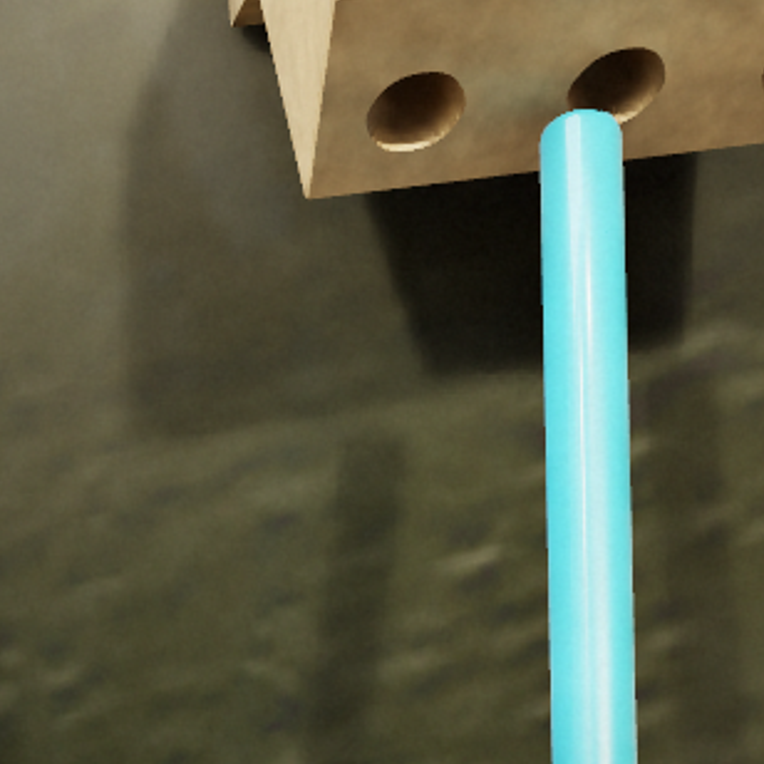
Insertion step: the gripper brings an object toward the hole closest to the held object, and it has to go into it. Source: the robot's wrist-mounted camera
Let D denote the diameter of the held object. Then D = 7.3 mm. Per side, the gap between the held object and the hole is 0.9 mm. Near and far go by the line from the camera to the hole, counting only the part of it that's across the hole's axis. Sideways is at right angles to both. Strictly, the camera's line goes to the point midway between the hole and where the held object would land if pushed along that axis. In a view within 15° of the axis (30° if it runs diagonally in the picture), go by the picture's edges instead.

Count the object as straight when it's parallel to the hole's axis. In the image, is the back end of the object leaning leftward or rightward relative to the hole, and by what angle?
Leftward, 12.2°
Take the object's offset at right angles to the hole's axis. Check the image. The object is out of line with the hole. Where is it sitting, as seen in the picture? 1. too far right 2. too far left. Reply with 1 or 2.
2
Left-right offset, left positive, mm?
3.8 mm
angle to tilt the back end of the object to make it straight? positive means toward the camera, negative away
+2.9°
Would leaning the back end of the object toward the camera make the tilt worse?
No
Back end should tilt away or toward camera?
toward
